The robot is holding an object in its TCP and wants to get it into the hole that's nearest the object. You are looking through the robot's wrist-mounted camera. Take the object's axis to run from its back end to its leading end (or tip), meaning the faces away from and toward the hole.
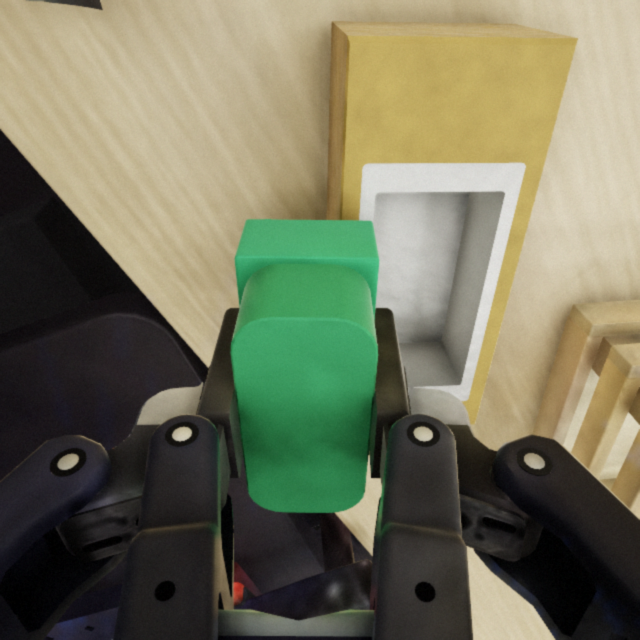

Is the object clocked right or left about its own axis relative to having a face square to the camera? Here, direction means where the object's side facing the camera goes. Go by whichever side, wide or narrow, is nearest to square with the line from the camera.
left
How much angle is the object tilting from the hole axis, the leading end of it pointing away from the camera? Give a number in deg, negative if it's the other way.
0
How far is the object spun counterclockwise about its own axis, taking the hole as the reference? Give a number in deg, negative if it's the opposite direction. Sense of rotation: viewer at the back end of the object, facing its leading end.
1
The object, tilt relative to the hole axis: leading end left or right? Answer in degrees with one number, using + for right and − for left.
5
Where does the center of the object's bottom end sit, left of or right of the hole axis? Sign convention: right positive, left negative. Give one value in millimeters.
-33
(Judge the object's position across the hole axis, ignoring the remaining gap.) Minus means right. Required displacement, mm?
-33 mm
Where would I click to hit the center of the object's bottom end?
[309, 324]
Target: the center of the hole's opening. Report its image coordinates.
[424, 301]
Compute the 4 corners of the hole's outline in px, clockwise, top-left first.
[375, 192], [505, 191], [460, 385], [359, 389]
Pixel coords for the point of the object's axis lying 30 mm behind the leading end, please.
[306, 401]
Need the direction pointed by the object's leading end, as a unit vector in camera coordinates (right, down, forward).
[0.01, -0.59, 0.81]
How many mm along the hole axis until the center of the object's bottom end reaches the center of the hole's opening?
4 mm
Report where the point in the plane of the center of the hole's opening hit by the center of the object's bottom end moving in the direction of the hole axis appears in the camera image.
[308, 315]
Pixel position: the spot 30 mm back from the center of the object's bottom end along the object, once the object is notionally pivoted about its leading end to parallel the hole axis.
[317, 399]
